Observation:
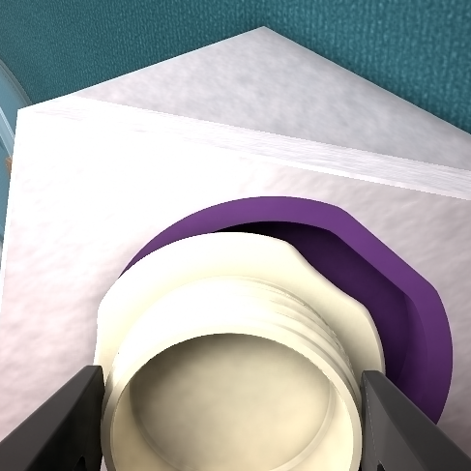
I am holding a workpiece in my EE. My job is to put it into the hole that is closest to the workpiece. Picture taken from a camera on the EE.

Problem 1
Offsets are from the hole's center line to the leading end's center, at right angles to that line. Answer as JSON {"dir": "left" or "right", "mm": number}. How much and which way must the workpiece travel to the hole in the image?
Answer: {"dir": "right", "mm": 9}
